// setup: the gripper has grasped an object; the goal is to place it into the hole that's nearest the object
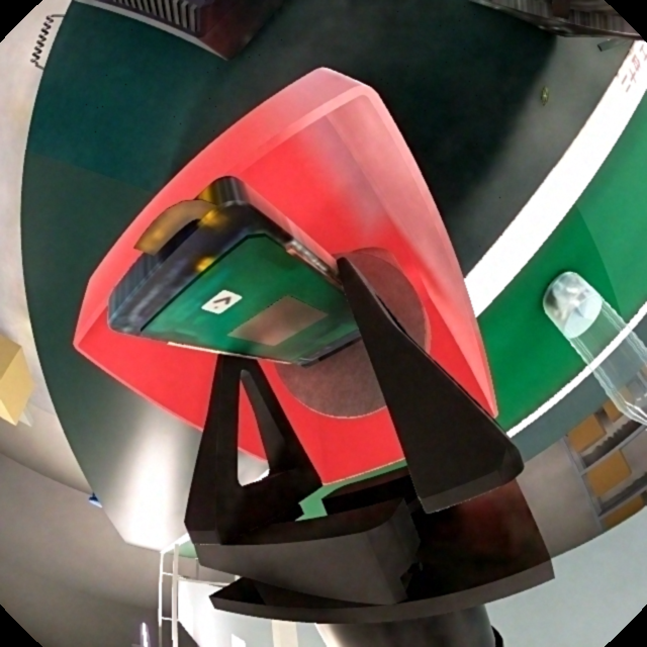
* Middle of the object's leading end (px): [341, 335]
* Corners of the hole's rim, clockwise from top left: [292, 343], [380, 293], [394, 321], [303, 370]
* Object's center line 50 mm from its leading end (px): [289, 314]
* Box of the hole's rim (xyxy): [292, 293, 394, 370]
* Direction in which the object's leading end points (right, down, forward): [0.45, 0.19, 0.87]
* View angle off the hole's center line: 21.3°
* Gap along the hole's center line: 6.0 mm
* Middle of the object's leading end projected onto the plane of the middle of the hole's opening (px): [345, 335]
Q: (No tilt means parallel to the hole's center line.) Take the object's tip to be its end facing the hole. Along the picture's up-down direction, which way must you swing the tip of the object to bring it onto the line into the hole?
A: Upward
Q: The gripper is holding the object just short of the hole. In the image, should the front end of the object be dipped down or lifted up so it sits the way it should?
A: up
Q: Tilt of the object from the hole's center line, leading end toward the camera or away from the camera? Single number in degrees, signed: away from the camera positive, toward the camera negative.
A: -4.1
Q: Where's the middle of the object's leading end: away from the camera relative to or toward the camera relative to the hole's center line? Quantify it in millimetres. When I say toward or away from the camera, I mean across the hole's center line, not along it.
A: Toward, 3.3 mm
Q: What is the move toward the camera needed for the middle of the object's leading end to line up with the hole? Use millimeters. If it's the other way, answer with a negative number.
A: -3.3
